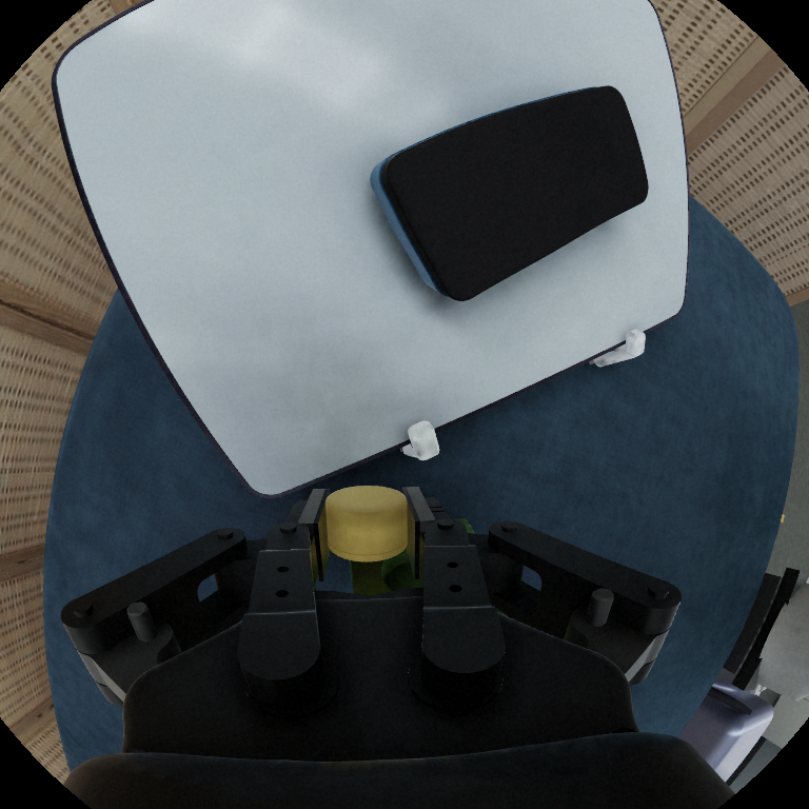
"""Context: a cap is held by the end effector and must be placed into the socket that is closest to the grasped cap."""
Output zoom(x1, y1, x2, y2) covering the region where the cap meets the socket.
zoom(190, 410, 530, 750)
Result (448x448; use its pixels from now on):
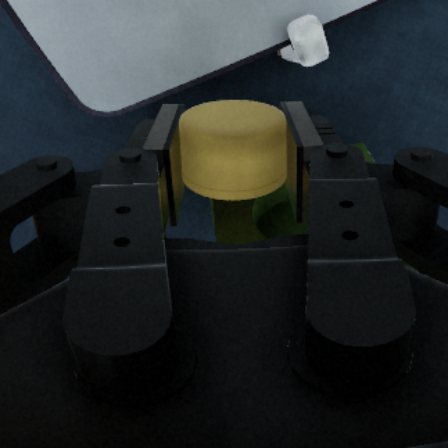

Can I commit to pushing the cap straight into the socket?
No. Swing the cap's back end 13.6° closer to the camera, pivoting on its leading end. Move the cap 22.0 mm right and 4.7 mm closer to the camera. Then slide it straight in.

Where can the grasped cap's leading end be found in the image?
(234, 174)

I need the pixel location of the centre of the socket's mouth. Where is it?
(309, 210)

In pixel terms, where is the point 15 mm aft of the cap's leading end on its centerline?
(232, 127)

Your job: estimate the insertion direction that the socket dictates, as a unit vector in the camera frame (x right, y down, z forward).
[-0.02, 0.94, 0.33]

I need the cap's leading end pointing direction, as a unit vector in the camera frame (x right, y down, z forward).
[0.00, 0.99, 0.10]

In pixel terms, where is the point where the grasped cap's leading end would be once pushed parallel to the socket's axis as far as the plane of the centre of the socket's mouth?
(236, 199)

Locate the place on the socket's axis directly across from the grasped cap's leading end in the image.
(311, 185)
